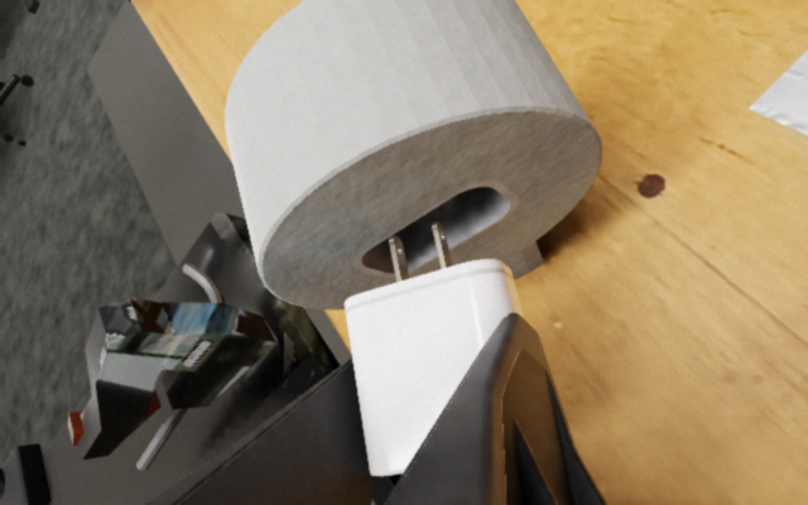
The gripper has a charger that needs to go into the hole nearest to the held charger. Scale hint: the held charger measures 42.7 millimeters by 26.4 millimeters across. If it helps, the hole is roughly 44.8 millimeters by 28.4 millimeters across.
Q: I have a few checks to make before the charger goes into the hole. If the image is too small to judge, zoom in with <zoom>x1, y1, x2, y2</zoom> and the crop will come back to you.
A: <zoom>240, 40, 640, 440</zoom>
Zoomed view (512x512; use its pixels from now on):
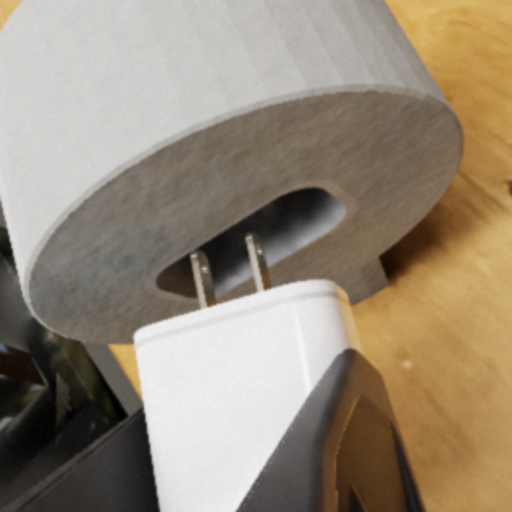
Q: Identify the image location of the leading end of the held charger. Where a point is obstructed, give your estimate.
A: (224, 242)
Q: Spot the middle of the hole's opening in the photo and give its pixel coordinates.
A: (251, 248)
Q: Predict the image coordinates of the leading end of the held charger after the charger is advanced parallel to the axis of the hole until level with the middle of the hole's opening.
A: (222, 237)
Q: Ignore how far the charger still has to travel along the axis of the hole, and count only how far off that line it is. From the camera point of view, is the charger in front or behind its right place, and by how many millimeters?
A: In front, 11.1 mm
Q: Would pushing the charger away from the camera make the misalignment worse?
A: No
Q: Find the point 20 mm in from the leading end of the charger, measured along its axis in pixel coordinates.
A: (243, 333)
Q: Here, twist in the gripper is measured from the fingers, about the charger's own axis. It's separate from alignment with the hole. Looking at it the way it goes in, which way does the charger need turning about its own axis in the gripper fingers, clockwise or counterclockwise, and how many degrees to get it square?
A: 10.6° counterclockwise
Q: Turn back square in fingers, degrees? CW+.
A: -10.6°
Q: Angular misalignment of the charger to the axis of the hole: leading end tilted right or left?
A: Right
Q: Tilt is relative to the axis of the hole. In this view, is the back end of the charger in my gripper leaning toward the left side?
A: Yes
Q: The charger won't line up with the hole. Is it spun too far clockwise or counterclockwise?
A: It's spun 7.8° too far clockwise.
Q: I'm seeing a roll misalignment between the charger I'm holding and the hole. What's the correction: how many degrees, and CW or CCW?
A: 7.8° CCW
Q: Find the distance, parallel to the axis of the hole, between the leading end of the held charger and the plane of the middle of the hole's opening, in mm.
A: 1.3 mm
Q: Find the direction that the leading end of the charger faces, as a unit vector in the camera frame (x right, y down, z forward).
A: [-0.18, -0.94, 0.30]
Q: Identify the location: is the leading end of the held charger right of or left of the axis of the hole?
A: Left
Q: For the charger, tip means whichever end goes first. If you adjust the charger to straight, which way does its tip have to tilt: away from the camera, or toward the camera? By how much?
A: Away from the camera, 5.3 degrees
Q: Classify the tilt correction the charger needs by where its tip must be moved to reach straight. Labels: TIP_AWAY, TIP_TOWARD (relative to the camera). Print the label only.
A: TIP_AWAY
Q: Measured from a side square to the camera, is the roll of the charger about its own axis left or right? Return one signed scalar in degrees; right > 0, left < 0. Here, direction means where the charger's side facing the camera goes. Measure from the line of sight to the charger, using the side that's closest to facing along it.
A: -18.7
